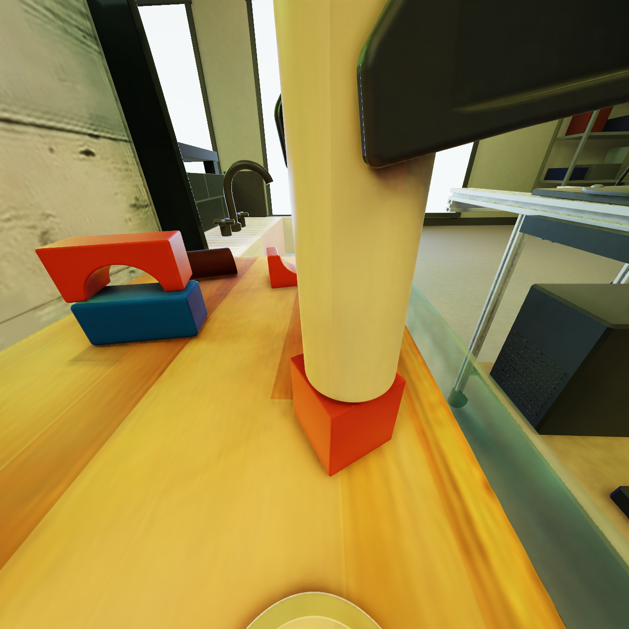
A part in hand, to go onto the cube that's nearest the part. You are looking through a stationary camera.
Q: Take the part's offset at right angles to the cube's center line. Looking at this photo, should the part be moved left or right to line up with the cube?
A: It should be moved left.
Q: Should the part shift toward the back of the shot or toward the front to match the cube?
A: Toward the back
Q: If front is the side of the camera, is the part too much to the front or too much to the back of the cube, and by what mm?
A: Too much to the front, 1.8 mm.
